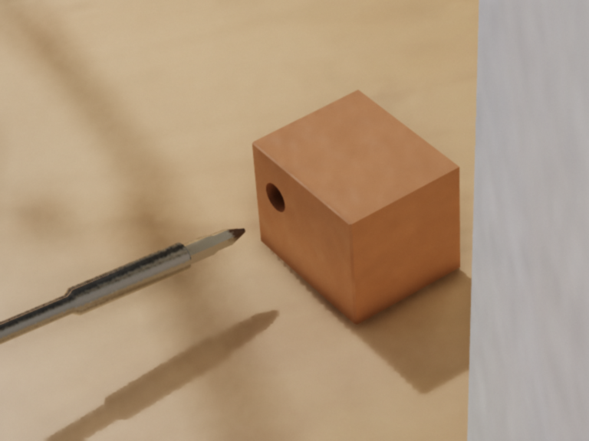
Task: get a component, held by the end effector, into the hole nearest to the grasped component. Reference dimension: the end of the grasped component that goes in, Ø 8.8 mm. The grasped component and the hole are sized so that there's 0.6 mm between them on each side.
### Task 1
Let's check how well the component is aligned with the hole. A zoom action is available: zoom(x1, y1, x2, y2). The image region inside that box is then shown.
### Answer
zoom(160, 140, 360, 340)
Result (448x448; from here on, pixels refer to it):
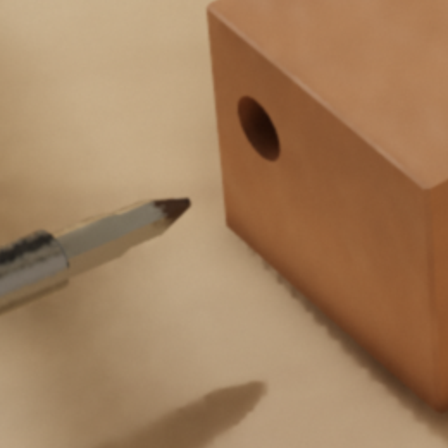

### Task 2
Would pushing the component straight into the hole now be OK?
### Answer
Not yet. Swing the component's rear end 4° toward the bottom of the picture and 4° away from the viewer, pivoting on its leading end. Move the component 4.5 mm toward the top of the picture and 2.1 mm toward the viewer. Then push it straight in.

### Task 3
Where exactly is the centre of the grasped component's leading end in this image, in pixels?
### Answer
(188, 201)

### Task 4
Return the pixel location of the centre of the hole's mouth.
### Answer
(258, 128)

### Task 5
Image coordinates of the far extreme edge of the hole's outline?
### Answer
(245, 135)

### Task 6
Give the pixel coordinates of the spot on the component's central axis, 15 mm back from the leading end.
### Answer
(96, 240)

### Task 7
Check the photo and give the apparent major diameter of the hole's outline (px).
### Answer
72 px

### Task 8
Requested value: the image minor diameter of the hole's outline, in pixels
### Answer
30 px

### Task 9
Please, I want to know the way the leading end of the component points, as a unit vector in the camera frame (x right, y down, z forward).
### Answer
[0.81, -0.35, 0.47]

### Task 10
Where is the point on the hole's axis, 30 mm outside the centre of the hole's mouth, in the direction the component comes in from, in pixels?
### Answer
(77, 222)

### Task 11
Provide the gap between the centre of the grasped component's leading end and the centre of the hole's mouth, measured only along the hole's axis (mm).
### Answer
13.4 mm

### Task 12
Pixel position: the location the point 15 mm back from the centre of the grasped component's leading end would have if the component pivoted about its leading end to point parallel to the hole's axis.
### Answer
(97, 249)

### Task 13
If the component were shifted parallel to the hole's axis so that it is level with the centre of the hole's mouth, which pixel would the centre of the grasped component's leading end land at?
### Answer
(268, 160)
